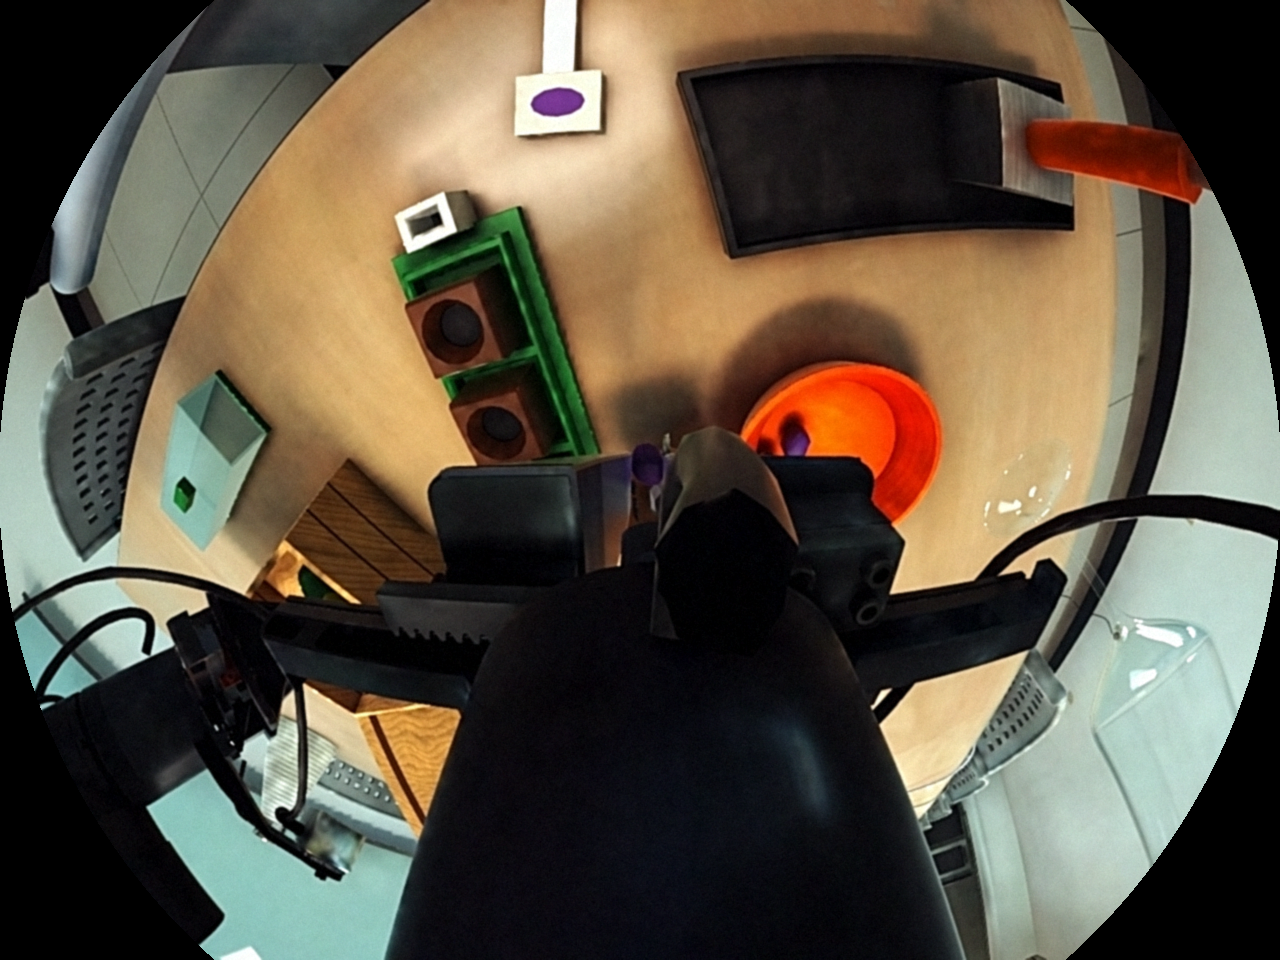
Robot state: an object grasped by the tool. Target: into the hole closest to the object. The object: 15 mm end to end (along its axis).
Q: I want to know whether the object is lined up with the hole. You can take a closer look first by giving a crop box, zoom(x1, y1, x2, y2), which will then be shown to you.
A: zoom(620, 430, 720, 530)
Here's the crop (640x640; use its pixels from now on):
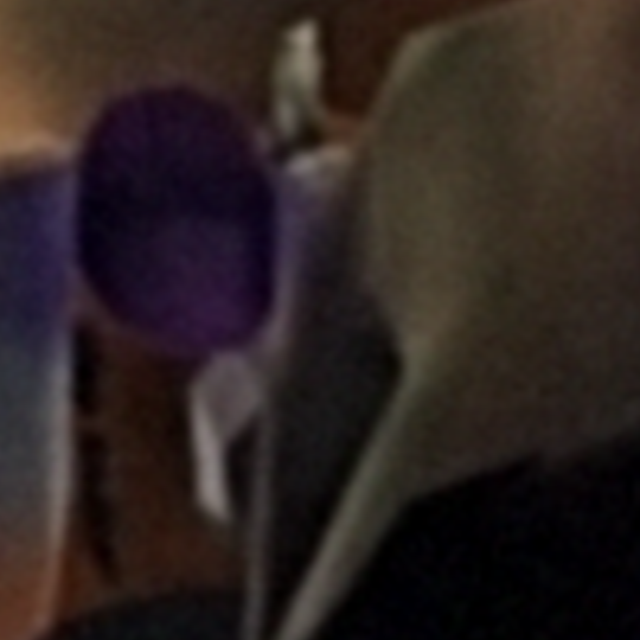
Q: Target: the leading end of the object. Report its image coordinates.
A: (218, 320)
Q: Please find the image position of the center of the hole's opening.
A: (329, 420)
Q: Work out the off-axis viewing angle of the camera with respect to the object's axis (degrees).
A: 47.1 degrees
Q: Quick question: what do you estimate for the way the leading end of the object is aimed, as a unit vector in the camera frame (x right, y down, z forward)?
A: [0.28, 0.69, 0.67]
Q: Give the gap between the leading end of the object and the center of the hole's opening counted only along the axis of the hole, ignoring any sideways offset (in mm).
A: 9 mm
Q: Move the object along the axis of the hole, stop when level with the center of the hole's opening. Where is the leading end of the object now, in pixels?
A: (252, 398)
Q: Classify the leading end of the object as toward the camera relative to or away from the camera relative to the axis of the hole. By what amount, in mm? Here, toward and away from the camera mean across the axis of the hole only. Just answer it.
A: away, 3 mm
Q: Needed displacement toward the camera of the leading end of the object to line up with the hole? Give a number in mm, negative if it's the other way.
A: +3
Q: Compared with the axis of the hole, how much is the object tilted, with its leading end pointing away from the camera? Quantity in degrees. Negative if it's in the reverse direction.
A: -15.9
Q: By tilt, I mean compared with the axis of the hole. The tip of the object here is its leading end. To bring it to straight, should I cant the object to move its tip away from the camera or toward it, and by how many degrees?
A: Tip away from the camera, 15.9°
